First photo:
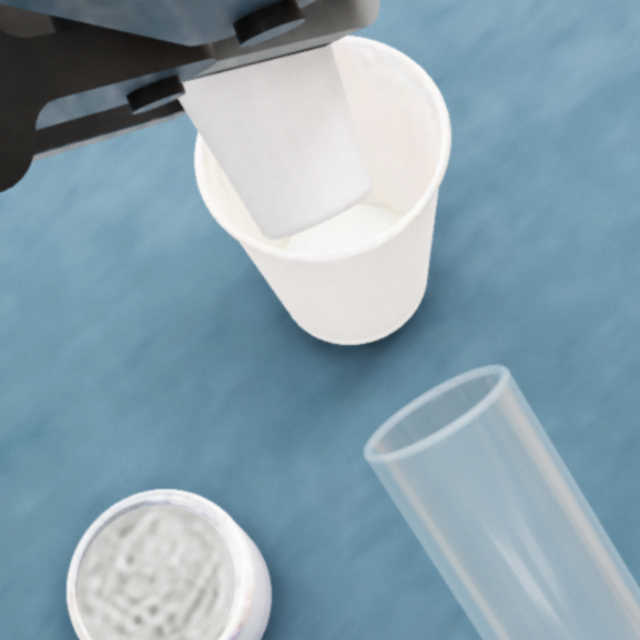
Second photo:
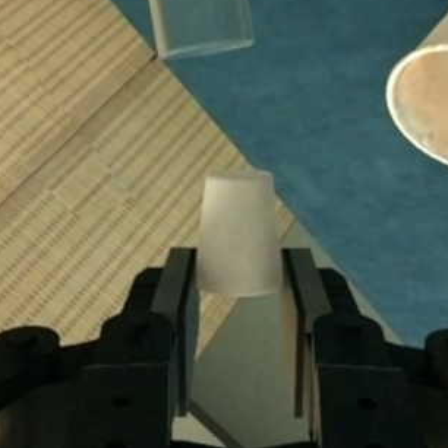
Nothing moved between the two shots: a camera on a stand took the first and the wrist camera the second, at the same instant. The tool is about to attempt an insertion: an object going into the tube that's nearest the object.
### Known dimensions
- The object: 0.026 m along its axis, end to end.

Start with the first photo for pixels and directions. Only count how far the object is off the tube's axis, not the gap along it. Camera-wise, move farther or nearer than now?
Nearer
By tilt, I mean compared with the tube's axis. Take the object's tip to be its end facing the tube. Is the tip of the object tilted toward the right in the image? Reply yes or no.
no
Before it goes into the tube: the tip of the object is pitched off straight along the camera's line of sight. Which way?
Away from the lens
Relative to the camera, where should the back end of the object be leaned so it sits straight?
Away from the camera
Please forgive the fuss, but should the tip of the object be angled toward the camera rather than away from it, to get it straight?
Yes
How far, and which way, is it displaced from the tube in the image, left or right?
1 mm right
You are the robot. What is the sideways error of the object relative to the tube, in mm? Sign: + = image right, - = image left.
+1 mm
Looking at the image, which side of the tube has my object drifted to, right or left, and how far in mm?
Right, 1 mm
